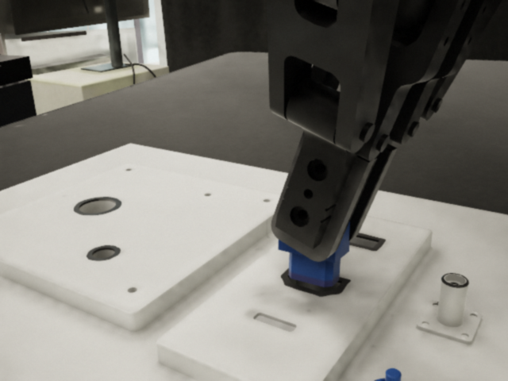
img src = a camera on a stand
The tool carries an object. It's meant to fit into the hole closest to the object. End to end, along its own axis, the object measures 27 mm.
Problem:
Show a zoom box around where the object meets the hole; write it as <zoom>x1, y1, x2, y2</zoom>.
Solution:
<zoom>270, 240, 370, 340</zoom>
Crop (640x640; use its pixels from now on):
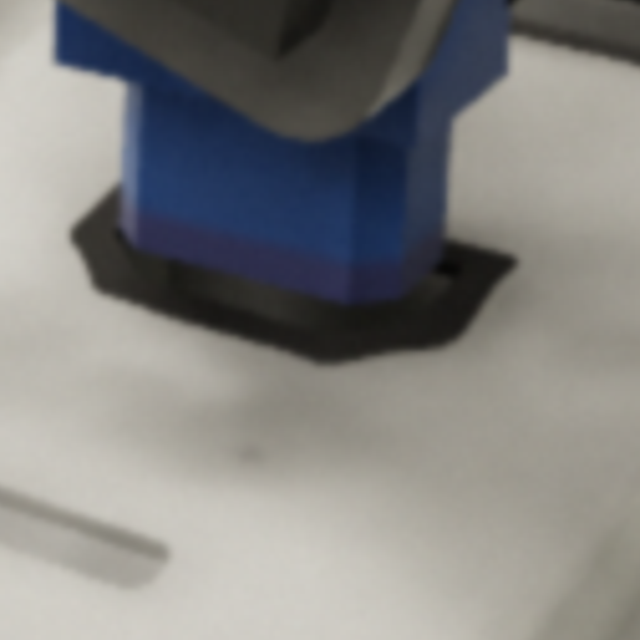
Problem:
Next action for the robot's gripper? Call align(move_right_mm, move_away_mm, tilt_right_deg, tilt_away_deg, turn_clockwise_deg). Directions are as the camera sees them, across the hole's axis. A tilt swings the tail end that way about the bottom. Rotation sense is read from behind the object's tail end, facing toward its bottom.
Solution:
align(-0.2, 3.0, -1, -7, 0)
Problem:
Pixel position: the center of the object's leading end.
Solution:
(271, 249)
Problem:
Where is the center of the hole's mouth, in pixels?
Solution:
(268, 262)
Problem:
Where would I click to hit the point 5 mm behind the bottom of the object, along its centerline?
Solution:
(274, 164)
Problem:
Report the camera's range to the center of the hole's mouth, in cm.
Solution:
19.6 cm
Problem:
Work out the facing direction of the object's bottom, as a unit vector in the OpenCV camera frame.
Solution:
[0.00, 0.96, 0.27]
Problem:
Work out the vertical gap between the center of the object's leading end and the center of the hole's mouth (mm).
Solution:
2.7
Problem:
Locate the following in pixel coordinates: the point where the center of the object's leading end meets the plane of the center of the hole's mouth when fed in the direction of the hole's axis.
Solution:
(271, 292)
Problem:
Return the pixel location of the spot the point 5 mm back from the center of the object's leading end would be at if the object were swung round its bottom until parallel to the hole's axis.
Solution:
(273, 168)
